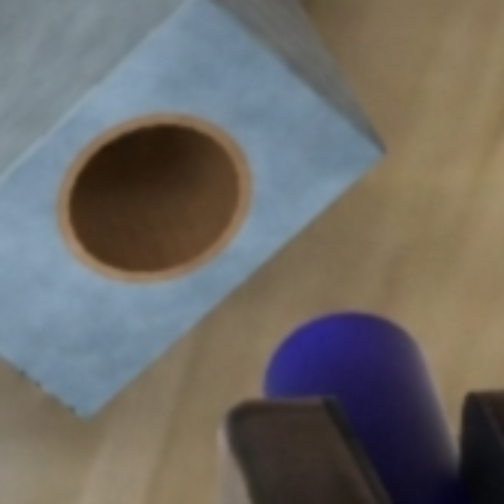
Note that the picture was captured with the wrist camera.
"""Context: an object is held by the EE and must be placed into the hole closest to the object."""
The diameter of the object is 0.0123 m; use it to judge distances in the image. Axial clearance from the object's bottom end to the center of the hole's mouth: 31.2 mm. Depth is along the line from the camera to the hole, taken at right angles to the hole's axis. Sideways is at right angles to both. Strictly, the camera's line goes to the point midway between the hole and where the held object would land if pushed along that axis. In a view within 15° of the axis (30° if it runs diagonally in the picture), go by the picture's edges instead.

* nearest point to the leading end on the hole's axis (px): [246, 417]
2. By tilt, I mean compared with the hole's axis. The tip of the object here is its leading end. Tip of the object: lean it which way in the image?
Left
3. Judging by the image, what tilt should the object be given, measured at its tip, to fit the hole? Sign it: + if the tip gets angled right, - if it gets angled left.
-5°
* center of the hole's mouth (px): [154, 200]
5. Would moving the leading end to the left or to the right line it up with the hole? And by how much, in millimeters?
left, 8 mm
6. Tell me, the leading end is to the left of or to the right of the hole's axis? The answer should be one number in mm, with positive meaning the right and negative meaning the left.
+8
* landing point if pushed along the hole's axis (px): [240, 166]
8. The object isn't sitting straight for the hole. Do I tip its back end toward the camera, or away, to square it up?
Away
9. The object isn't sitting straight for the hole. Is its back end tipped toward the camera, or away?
Toward
